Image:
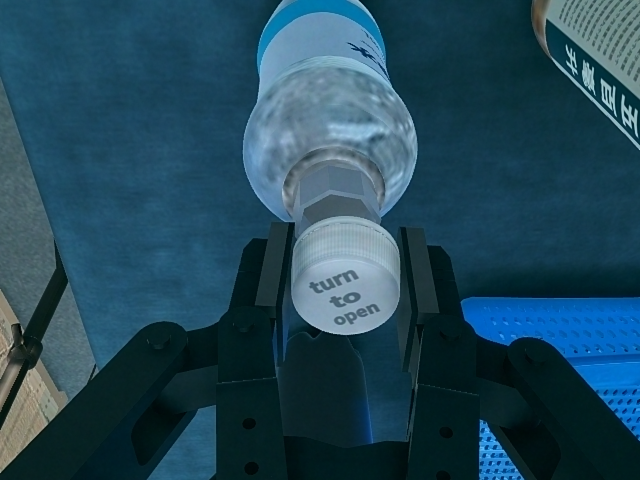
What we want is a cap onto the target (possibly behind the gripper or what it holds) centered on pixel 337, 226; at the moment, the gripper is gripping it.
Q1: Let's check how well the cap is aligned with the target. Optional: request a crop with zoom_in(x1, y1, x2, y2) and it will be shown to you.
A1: zoom_in(250, 160, 430, 340)
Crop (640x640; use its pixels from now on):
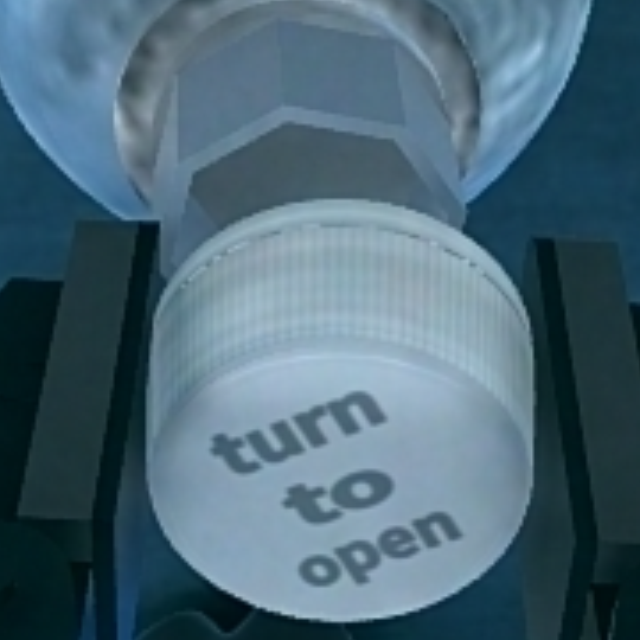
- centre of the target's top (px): (311, 236)
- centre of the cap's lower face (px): (340, 353)
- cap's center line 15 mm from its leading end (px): (338, 477)
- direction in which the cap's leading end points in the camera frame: [0.04, -0.60, 0.80]
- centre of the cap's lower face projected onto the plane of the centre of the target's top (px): (336, 317)
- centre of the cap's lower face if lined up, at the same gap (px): (314, 271)
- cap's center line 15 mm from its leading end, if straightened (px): (353, 476)
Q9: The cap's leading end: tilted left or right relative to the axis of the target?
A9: right
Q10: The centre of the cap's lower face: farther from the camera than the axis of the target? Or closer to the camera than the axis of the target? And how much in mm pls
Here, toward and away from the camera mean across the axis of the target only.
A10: farther, 8.5 mm
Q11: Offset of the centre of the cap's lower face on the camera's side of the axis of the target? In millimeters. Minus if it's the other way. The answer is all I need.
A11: -8.5
